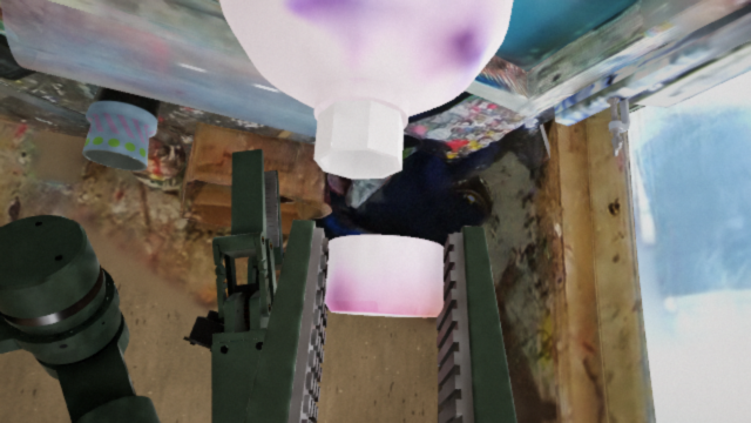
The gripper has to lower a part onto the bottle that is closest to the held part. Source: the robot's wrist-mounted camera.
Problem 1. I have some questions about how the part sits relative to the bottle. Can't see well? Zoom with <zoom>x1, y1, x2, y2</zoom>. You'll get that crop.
<zoom>270, 130, 510, 370</zoom>
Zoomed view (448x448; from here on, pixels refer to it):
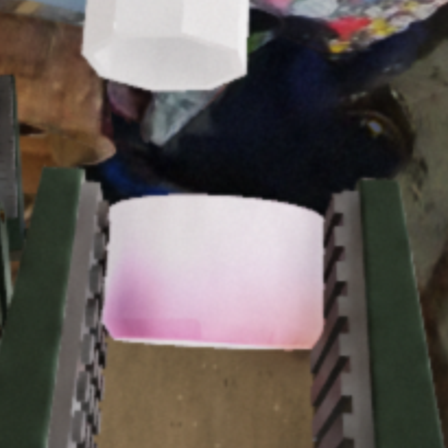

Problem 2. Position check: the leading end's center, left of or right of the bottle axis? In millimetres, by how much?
7.9 mm right
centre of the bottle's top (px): (164, 64)
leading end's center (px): (216, 217)
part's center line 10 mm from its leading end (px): (213, 295)
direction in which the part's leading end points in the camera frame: [0.05, -0.96, 0.26]
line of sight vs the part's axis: 79°
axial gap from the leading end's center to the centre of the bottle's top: 20.7 mm
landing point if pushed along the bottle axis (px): (223, 65)
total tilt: 0°
